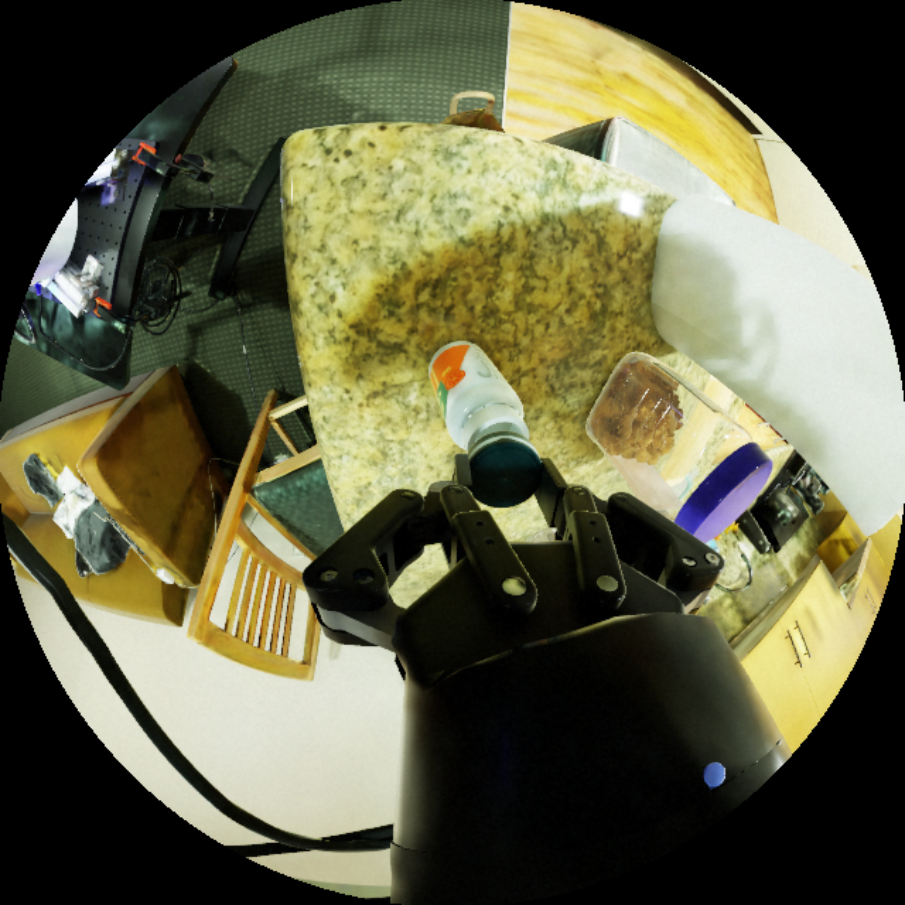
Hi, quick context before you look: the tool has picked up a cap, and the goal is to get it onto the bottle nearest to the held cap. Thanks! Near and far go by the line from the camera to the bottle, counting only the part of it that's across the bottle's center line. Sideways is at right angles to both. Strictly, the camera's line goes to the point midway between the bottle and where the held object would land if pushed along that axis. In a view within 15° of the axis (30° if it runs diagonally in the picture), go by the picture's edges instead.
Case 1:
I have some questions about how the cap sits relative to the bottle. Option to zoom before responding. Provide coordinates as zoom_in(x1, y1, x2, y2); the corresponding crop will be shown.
zoom_in(400, 370, 560, 530)
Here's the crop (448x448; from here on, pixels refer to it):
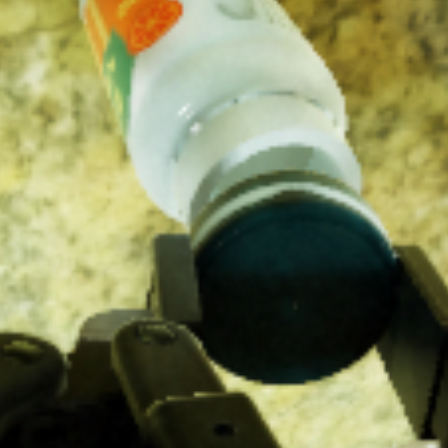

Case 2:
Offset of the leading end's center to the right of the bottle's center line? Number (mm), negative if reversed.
-4

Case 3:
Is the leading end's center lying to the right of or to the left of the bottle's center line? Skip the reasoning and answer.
left

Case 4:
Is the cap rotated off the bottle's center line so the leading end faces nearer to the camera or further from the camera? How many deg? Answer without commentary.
further, 15.4°

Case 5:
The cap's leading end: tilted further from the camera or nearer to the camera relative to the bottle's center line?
further

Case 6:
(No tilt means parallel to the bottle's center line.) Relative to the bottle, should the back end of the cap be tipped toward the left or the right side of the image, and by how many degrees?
Toward the right side, 6.2 degrees

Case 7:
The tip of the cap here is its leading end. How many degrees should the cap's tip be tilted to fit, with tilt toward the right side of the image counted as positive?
-6.2°

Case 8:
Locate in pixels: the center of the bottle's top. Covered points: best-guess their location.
[277, 206]

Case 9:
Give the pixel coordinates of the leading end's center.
[284, 262]

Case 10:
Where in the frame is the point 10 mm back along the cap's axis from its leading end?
[291, 291]

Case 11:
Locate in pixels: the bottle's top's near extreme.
[246, 141]

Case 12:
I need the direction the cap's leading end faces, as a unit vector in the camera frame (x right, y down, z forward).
[0.01, -0.50, 0.87]

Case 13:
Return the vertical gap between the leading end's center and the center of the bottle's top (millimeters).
16 mm

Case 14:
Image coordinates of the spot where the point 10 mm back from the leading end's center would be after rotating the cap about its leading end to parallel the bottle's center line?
[301, 298]

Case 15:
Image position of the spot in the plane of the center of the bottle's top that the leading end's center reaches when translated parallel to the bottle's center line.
[260, 211]

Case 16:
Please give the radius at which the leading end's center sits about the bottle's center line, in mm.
4 mm
